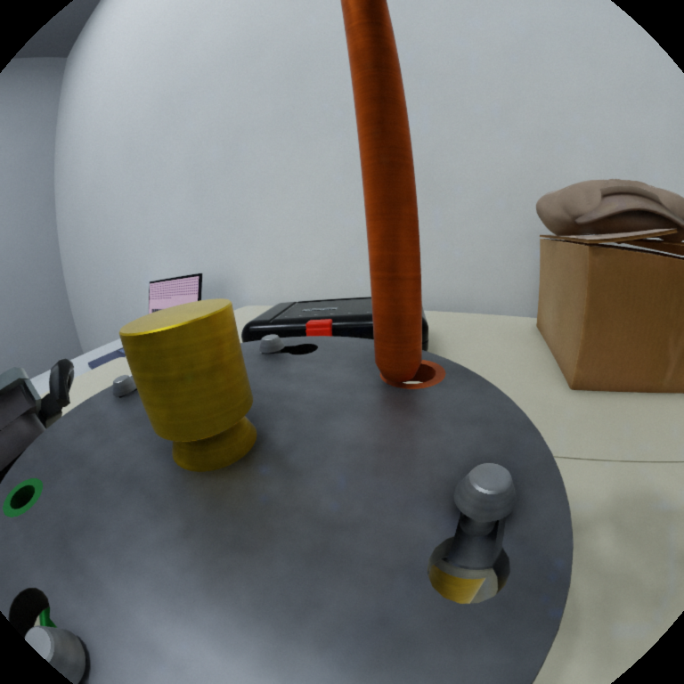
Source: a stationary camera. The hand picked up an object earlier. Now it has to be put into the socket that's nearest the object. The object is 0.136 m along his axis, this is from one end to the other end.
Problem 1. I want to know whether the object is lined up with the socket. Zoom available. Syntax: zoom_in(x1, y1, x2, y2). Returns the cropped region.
zoom_in(270, 190, 540, 460)
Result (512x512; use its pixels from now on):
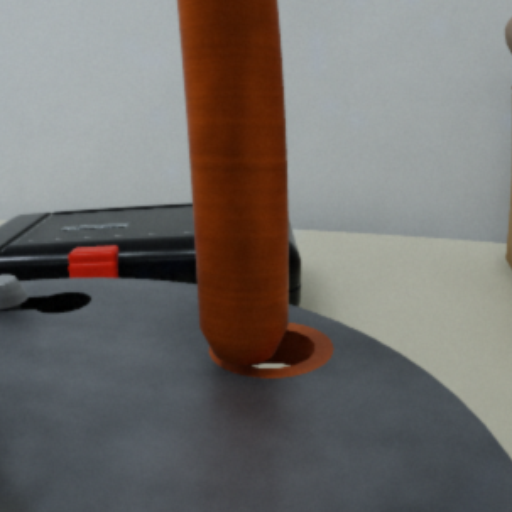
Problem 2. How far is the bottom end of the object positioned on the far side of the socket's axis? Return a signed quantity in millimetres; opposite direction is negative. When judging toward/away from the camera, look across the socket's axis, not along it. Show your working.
Leading end at (244, 349), socket at (271, 347)
Gap along the axis ≈ 1.4 mm
Pushed straight in, it lands at (244, 358)
Its miss has a component of 11.1 px closer to the camera
Scale that way ≈ 3.23 px/mm
Offset = 11.1 / 3.23 = 3.4 mm
Answer: -3.4
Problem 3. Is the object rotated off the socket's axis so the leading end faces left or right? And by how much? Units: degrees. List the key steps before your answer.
Leading end at (244, 349)
30 mm back along its center line: (236, 125)
If it were straight, that would be at (233, 126)
The difference has a component of 3.3 px right
At about 8.2 px/mm, that's 3.3 / 8.2 = 0.4 mm
Its rear end leans asin(0.4 / 30) = 1° that way, so its leading end points left
Answer: 1° left
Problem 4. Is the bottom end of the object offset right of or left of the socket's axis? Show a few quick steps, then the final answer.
Leading end at (244, 349), socket at (271, 347)
Gap along the axis ≈ 1.4 mm
Pushed straight in, it lands at (244, 358)
Its miss has a component of 26.9 px left
Scale that way ≈ 7.08 px/mm
Offset = 26.9 / 7.08 = 3.8 mm
Answer: Left
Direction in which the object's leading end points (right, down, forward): [0.09, 0.94, 0.34]
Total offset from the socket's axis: 5.1 mm
